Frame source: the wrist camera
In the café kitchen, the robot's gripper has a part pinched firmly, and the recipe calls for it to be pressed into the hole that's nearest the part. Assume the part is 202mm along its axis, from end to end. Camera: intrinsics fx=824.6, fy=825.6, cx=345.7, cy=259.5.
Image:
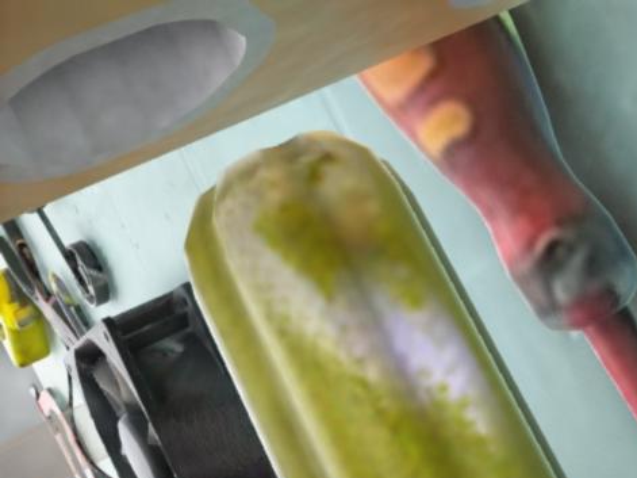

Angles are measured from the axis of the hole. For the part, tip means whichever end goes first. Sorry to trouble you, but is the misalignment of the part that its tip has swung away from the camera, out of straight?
Yes
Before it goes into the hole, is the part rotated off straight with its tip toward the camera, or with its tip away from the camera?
It's rotated with its tip away from the camera.
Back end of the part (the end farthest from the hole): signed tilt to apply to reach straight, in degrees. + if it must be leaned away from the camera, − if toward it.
8.9°
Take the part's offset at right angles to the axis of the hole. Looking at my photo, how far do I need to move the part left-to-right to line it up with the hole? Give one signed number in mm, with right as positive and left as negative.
-7.8 mm
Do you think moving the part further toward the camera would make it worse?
No
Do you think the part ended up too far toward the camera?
No
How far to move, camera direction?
2.7 mm toward the camera.
